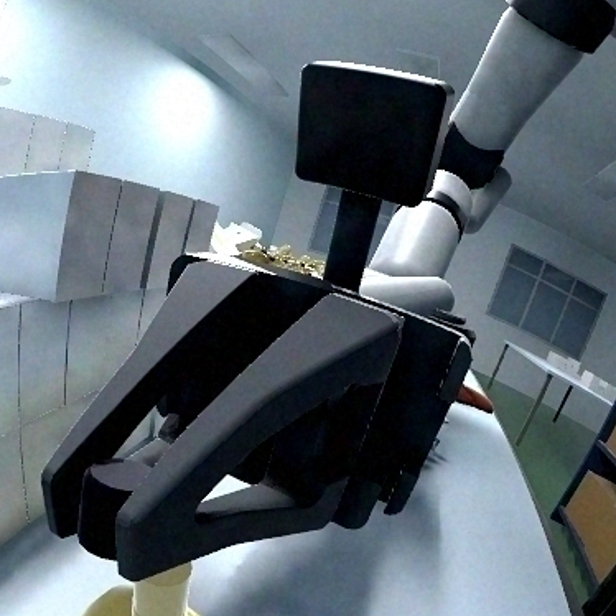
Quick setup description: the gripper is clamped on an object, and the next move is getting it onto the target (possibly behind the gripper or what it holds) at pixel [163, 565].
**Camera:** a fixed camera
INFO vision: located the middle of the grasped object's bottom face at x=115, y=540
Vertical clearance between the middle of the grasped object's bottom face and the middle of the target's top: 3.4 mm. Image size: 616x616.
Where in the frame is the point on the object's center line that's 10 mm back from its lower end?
x=122, y=493
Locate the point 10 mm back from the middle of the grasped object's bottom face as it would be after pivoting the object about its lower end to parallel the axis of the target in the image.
x=116, y=497
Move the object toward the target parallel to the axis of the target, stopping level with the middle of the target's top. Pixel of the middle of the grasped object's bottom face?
x=115, y=553
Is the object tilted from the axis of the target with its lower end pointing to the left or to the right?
Left
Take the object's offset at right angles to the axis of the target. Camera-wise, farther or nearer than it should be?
Farther
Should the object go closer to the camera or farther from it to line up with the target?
Closer
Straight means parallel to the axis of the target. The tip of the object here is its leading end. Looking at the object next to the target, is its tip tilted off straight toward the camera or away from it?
Its tip is tilted off toward the camera.
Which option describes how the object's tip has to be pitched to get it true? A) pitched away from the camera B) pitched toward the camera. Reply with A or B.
A
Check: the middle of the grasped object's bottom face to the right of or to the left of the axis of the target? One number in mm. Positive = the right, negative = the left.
-10
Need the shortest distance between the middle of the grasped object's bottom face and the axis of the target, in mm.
10 mm
